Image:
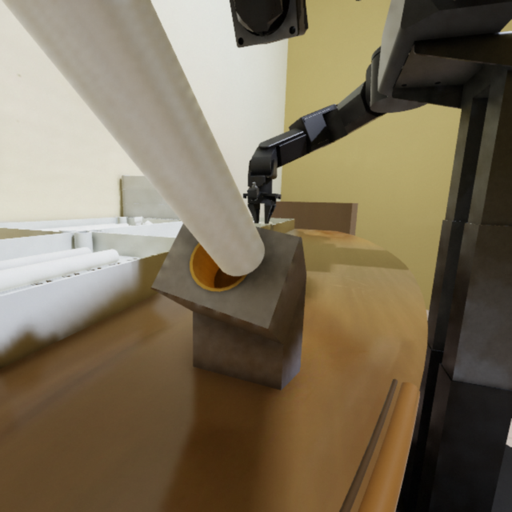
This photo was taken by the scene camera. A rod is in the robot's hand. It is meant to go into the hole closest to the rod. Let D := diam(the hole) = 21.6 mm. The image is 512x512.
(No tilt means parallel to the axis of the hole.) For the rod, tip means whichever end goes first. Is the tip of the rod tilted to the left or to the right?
The tip is tilted to the right.
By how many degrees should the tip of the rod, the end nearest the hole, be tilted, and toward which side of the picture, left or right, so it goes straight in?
4° to the left
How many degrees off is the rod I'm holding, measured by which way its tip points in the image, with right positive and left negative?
4°
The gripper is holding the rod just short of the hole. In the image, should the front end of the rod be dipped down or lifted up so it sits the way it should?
up
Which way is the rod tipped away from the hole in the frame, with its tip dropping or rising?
dropping
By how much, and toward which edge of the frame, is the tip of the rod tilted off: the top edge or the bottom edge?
6° toward the bottom edge
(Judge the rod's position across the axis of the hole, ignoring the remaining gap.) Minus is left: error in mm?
8.7 mm
